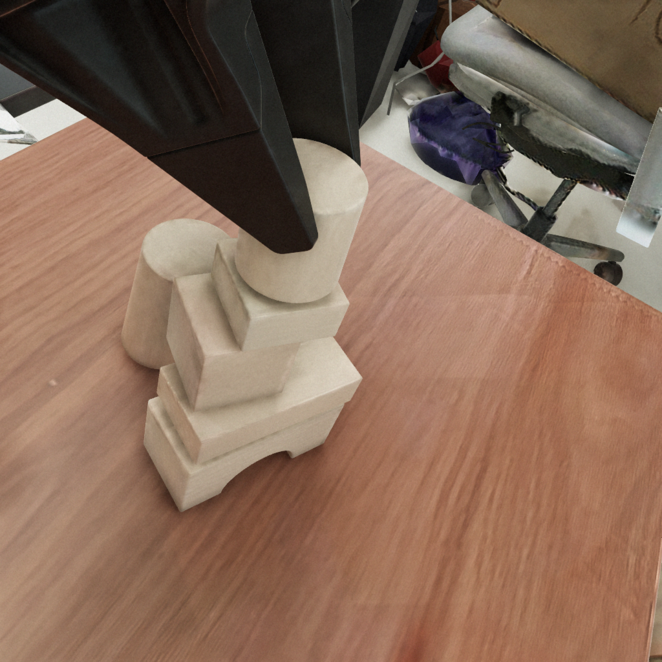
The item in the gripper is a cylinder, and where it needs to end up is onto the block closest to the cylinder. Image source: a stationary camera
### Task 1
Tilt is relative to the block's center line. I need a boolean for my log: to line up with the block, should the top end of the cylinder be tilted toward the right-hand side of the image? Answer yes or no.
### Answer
yes
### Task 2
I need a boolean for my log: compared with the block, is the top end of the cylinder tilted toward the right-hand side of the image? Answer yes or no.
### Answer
no
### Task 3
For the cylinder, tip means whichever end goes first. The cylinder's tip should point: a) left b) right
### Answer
a
